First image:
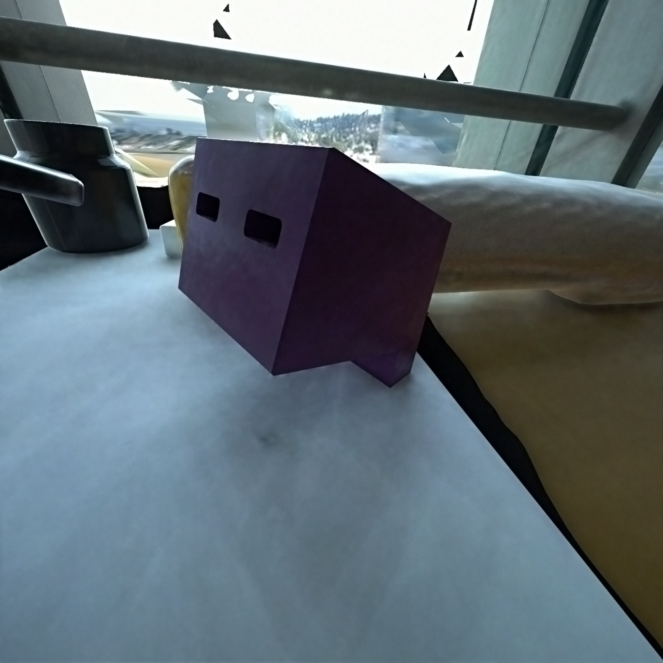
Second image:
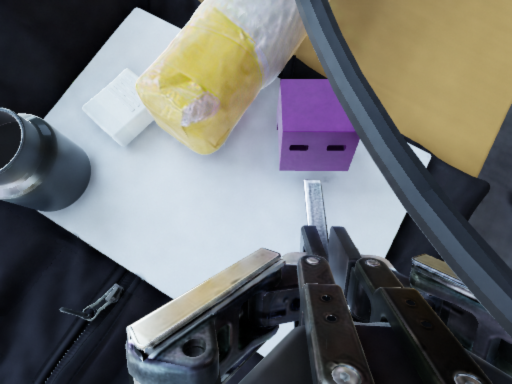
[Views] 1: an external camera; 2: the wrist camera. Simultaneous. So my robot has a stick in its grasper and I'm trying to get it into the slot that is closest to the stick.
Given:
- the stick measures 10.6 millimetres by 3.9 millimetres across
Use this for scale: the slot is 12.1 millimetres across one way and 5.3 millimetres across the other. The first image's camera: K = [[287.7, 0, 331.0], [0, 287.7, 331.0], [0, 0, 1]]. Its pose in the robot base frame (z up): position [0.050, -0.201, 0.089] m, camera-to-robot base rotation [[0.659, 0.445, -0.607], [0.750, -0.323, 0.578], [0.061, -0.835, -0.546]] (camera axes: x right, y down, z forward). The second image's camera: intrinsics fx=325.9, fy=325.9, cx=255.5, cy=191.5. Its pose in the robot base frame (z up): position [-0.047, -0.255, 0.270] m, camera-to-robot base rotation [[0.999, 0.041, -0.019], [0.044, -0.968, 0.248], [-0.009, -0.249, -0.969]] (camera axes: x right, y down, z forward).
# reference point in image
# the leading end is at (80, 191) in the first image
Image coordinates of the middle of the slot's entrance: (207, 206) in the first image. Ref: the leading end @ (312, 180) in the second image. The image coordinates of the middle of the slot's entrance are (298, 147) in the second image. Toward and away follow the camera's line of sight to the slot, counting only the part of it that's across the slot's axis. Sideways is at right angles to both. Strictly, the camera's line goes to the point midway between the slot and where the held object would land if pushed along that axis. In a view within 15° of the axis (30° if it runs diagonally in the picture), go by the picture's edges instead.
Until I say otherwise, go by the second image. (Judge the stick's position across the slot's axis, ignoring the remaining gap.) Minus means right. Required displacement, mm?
6 mm
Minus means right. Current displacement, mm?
-6 mm
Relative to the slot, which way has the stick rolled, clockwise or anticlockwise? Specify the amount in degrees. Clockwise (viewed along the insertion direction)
Anticlockwise, 0.1°
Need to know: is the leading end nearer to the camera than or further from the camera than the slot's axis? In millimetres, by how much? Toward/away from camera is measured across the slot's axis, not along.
Further, 4 mm
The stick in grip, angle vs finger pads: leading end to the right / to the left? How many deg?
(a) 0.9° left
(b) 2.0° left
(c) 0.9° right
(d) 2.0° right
b
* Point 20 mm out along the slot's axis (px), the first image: (101, 177)
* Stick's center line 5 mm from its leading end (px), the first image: (37, 180)
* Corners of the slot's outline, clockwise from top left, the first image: (198, 191), (220, 198), (216, 223), (195, 213)
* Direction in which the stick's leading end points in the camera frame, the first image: [0.66, -0.03, 0.75]
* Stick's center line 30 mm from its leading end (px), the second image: (316, 224)
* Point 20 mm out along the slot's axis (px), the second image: (300, 172)
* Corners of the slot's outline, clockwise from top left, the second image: (289, 145), (308, 145), (307, 150), (289, 150)
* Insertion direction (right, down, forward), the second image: [0.01, -0.84, 0.55]
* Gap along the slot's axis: 24 mm
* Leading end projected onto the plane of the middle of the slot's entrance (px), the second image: (309, 150)
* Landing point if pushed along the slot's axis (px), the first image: (218, 224)
